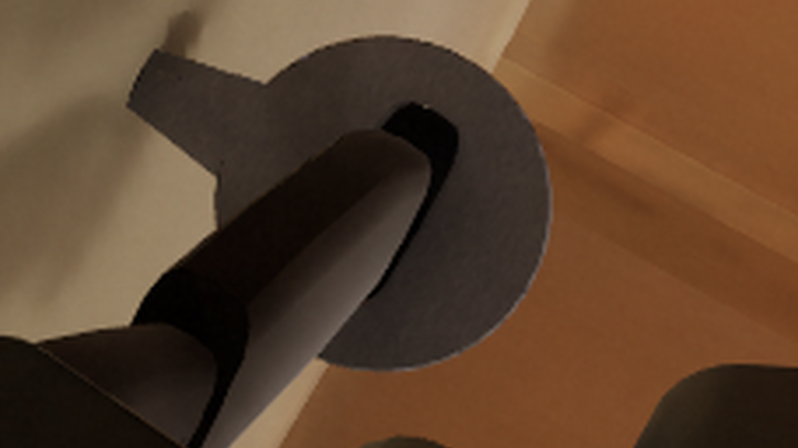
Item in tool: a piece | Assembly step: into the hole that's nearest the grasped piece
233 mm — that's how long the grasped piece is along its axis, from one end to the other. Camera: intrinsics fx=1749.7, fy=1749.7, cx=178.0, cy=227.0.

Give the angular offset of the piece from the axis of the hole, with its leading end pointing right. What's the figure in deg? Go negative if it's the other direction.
13

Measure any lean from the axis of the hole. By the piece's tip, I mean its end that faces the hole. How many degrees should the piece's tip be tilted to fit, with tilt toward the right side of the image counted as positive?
-13°

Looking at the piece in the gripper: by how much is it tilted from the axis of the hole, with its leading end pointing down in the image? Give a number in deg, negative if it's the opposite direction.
-15

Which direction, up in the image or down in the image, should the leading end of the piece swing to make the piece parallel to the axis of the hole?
Down

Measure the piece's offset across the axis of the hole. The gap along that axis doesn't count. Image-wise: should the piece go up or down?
Up

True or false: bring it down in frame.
False
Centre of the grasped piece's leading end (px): (366, 213)
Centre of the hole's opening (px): (380, 204)
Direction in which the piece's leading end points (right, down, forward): [0.40, -0.30, 0.87]
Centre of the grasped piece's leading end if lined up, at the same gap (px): (375, 205)
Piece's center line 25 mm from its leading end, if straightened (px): (351, 218)
